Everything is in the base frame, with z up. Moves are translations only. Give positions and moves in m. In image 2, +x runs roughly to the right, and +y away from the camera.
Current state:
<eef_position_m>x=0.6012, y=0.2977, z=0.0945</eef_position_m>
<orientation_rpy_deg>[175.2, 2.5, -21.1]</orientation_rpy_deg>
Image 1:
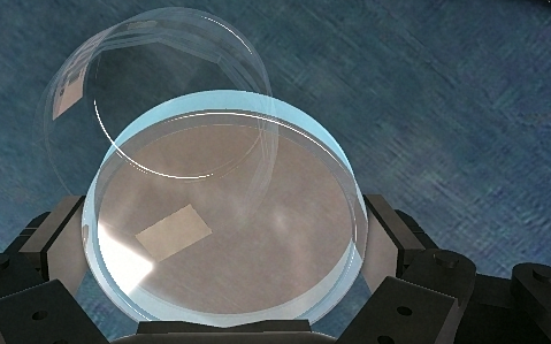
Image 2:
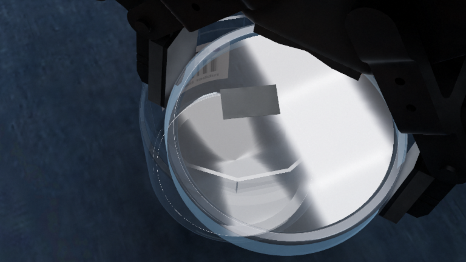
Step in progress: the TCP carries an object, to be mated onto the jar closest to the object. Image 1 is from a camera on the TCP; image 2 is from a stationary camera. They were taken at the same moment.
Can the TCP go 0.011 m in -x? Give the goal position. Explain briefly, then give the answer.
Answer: Now at x=0.6012, y=0.2977, z=0.0945
Move by x=-0.0110, y=0.0000, z=0.0000
x: 0.6012 - 0.0110 = 0.5902
y: 0.2977 + 0.0000 = 0.2977
z: 0.0945 + 0.0000 = 0.0945
So: x=0.5902, y=0.2977, z=0.0945
